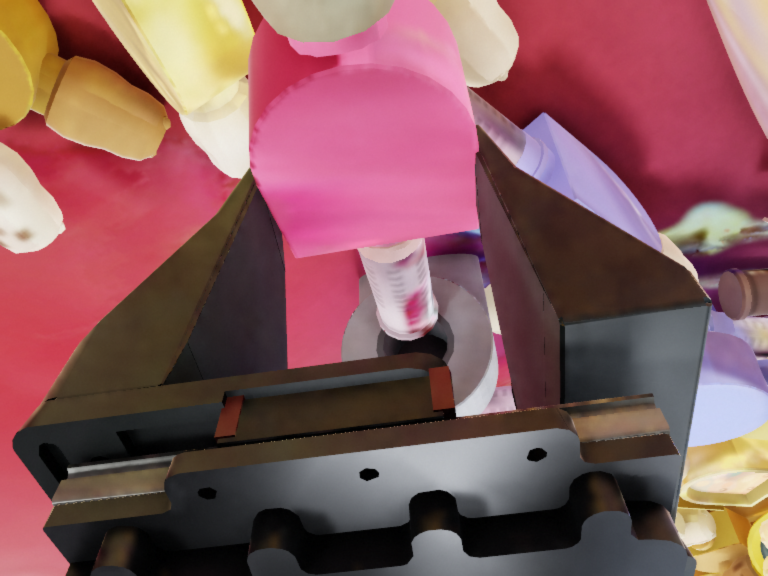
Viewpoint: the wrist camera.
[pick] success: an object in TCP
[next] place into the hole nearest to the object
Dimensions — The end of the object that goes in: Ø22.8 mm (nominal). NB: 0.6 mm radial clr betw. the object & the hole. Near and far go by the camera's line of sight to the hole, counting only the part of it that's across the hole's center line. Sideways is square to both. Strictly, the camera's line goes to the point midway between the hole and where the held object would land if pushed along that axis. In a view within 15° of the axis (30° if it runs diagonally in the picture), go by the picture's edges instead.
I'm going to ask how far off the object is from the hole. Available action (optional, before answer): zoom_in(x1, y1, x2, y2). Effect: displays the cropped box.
zoom_in(270, 200, 550, 480)
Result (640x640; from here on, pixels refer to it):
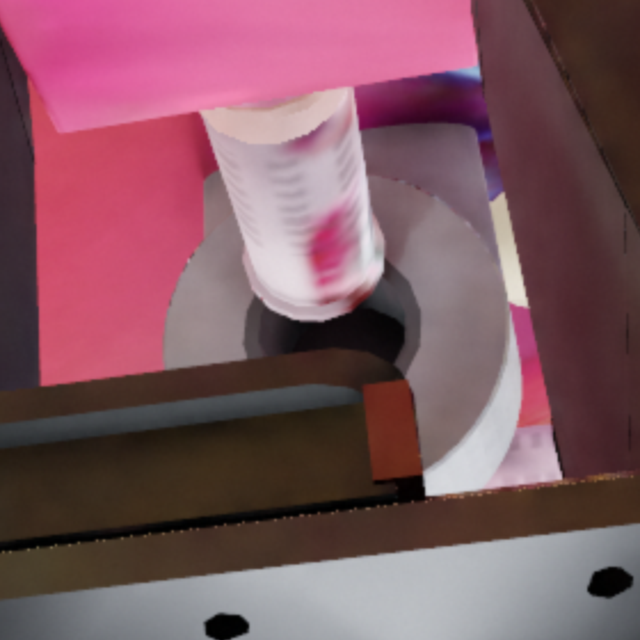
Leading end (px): (315, 258)
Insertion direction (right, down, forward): [0.22, 0.42, 0.88]
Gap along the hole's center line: 2.1 mm
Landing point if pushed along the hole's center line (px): (317, 263)
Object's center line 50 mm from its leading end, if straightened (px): (244, 113)
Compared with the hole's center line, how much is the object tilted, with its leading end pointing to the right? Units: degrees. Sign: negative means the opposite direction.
-5
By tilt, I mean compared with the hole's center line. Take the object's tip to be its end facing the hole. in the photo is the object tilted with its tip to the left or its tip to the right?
left
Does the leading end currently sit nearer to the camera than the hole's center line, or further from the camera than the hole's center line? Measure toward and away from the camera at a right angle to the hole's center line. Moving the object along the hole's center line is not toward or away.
Further
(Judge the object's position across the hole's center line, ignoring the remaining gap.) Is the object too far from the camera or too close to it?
Too far from the camera, by 11.6 mm.
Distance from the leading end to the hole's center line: 11.9 mm
